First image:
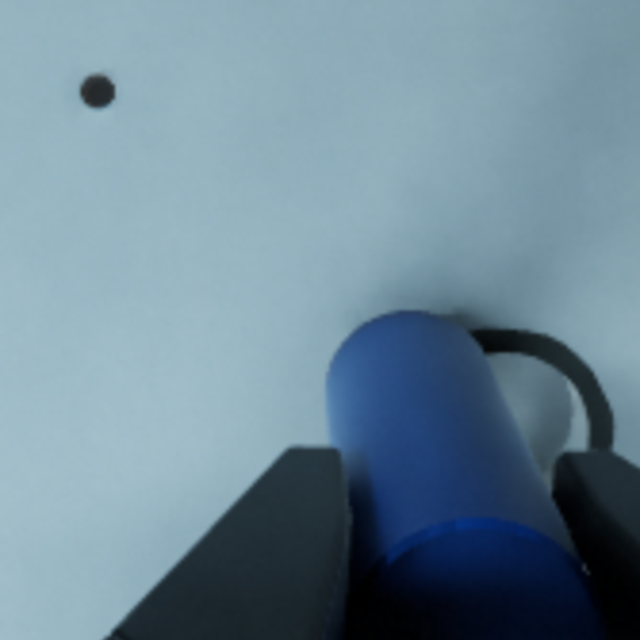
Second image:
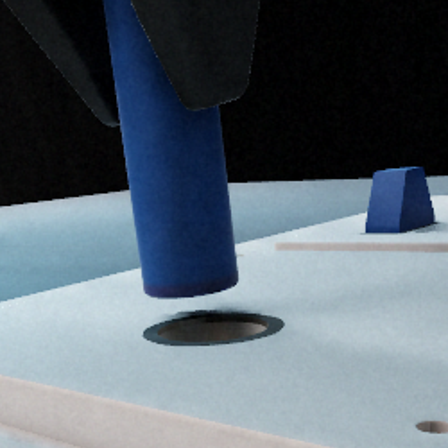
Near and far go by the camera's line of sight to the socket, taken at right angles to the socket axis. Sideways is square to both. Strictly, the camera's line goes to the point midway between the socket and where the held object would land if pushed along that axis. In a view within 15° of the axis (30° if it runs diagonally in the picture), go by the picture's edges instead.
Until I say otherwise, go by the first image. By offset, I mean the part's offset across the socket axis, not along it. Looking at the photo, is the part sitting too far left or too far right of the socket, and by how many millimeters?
Too far left, 6.4 mm
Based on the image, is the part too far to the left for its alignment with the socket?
Yes
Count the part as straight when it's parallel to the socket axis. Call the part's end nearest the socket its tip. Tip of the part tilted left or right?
Right
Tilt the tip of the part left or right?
Left
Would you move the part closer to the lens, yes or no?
No
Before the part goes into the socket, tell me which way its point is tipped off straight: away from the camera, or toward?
Toward
